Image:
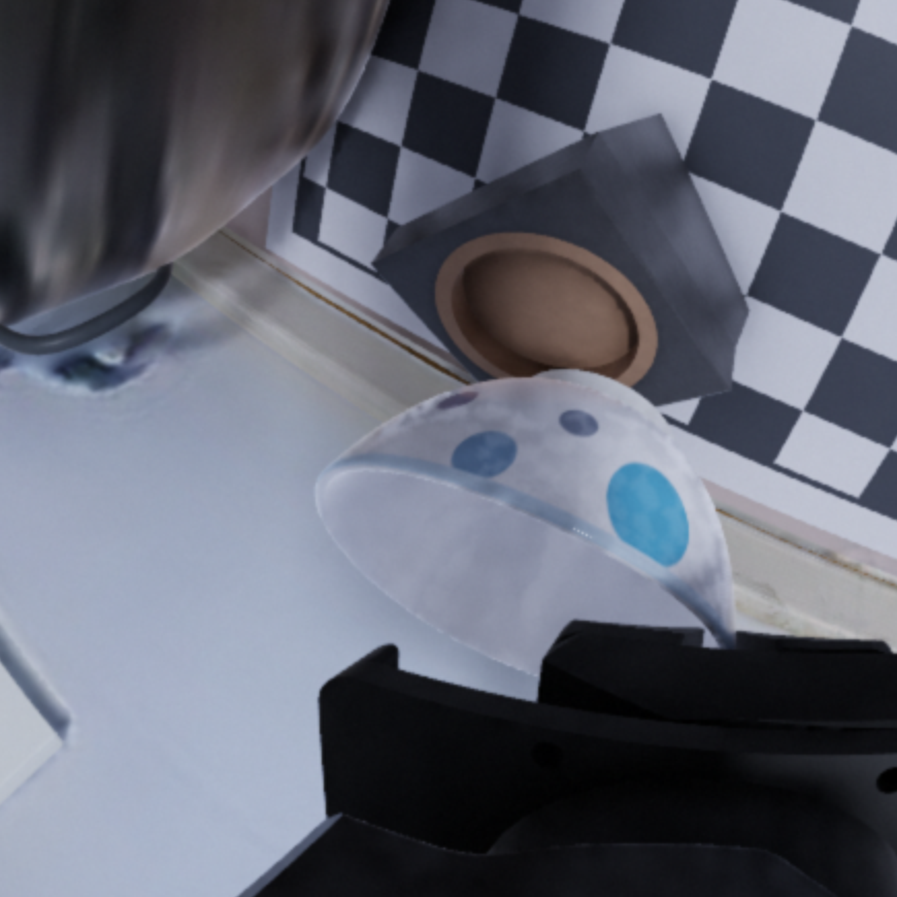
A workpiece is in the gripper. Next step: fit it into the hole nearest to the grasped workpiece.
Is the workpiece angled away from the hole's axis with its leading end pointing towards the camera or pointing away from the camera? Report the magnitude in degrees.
1 degree away
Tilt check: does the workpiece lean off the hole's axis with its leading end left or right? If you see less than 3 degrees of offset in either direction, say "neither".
Right
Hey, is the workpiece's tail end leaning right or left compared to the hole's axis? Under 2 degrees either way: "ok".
Left
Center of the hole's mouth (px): (542, 325)
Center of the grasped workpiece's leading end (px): (594, 427)
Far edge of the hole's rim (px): (526, 381)
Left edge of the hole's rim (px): (451, 292)
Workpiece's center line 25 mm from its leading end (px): (564, 490)
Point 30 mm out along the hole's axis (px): (514, 392)
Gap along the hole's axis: 32.4 mm
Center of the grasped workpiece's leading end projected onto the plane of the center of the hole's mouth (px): (616, 353)
